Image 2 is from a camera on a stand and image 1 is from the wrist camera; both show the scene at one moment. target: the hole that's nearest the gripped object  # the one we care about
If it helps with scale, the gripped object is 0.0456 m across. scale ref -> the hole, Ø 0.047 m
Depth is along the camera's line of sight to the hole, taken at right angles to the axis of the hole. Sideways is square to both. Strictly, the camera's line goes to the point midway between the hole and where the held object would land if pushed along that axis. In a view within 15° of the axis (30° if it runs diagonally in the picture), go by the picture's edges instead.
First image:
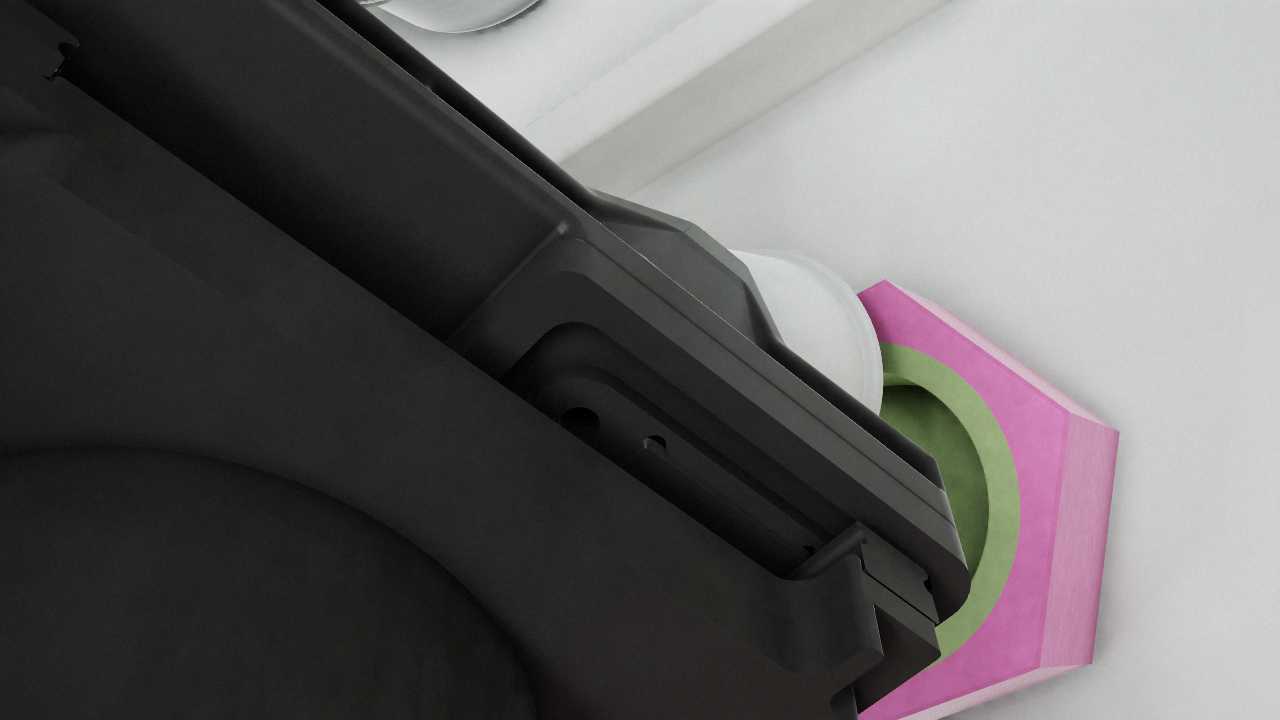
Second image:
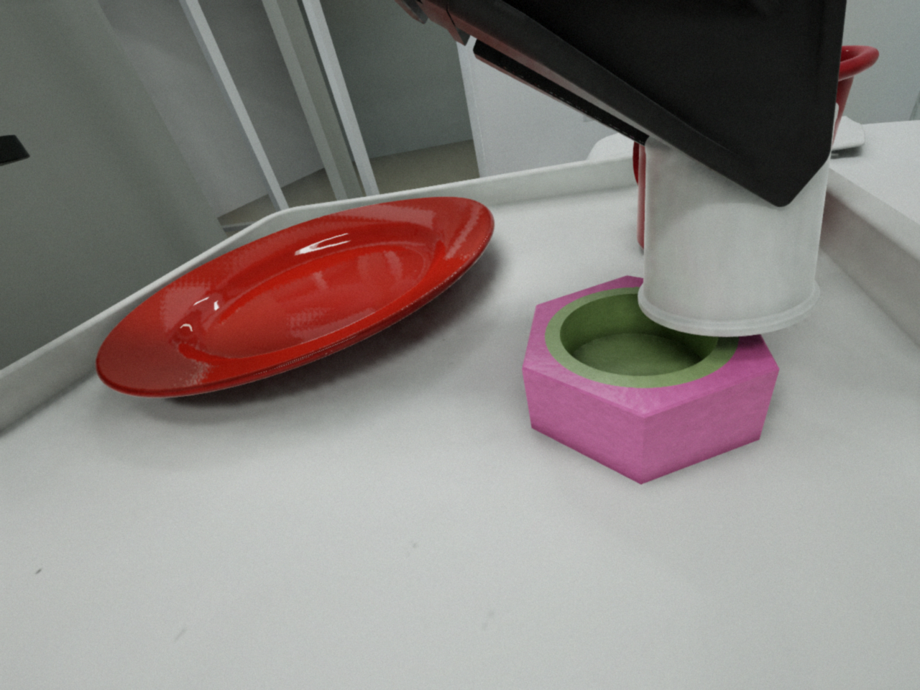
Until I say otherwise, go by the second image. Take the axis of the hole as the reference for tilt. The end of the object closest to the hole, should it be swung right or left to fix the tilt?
It should be swung left.
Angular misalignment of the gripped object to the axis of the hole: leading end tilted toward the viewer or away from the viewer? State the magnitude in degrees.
toward, 1 degree
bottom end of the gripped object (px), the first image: (761,384)
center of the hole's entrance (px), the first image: (852,509)
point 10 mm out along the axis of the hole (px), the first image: (825,505)
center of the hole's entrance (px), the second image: (633,329)
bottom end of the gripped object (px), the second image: (719,296)
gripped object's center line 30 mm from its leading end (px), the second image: (726,197)
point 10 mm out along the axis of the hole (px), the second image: (634,302)
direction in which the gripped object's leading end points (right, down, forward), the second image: [0.26, 0.83, 0.50]
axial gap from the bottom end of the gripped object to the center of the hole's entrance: 0.80 cm
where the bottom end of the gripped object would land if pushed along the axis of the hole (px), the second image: (716,318)
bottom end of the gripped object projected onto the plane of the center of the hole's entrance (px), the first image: (783,390)
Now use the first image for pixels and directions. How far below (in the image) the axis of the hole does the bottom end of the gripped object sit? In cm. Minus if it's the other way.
-1.72
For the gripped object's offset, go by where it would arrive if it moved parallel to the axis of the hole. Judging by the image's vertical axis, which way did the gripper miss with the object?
Up
